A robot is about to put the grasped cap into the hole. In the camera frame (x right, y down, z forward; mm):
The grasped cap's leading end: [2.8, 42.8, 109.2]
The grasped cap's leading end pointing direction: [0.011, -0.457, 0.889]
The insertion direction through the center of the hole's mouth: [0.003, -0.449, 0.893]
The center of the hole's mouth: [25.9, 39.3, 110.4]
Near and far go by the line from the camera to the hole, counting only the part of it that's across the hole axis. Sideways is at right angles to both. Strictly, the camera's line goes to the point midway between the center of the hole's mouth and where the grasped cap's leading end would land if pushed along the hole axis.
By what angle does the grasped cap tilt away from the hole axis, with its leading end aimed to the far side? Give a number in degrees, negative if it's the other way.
0
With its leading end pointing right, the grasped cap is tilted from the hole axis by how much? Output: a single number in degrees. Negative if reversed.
+1
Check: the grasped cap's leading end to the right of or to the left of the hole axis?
left
